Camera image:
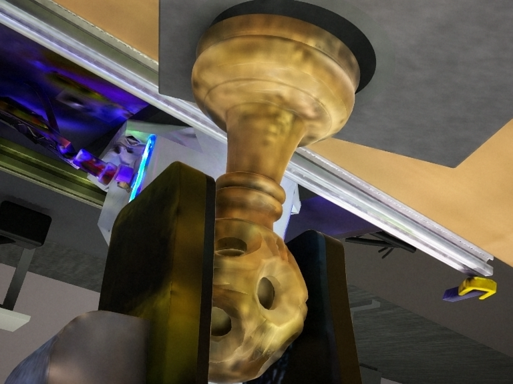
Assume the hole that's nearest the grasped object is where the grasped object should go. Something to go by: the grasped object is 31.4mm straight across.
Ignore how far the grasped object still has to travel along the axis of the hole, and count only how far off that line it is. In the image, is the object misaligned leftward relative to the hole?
Yes

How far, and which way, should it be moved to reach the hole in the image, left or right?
2 mm right

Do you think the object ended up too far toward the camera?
No

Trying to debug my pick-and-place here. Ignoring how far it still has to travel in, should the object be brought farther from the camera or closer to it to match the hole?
Closer
